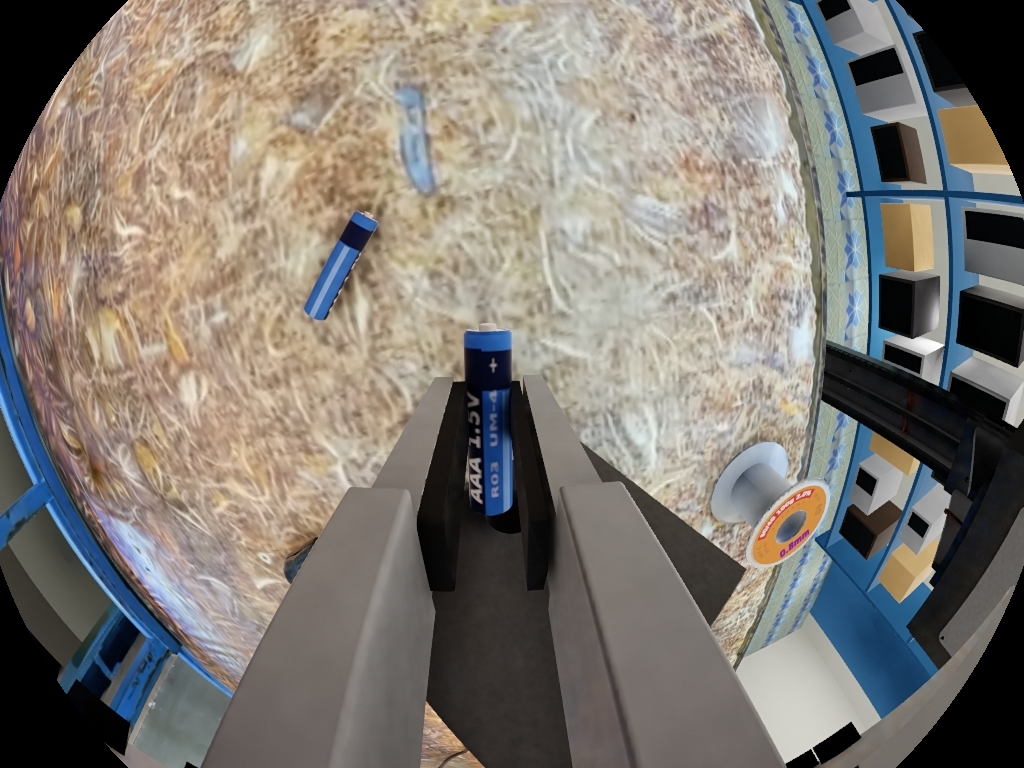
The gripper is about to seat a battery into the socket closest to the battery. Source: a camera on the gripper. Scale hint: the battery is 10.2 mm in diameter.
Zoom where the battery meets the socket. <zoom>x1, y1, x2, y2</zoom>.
<zoom>340, 340, 560, 560</zoom>
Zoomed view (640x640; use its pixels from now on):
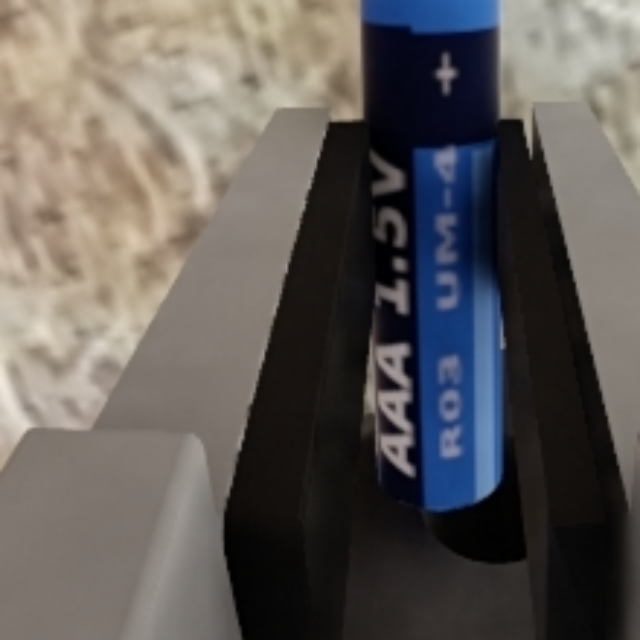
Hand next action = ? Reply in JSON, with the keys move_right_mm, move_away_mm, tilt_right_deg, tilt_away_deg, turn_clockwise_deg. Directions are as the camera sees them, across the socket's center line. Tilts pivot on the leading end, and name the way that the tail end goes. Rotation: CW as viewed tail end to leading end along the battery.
{"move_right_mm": 4.8, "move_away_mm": 0.3, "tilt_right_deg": 2, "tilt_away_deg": -26, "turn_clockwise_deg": 0}
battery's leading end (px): (440, 483)
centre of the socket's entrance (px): (496, 496)
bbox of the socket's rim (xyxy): [419, 434, 573, 563]
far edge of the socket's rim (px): (497, 433)
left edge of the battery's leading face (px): (378, 482)
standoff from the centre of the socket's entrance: 2.3 mm
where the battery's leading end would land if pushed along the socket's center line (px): (440, 497)
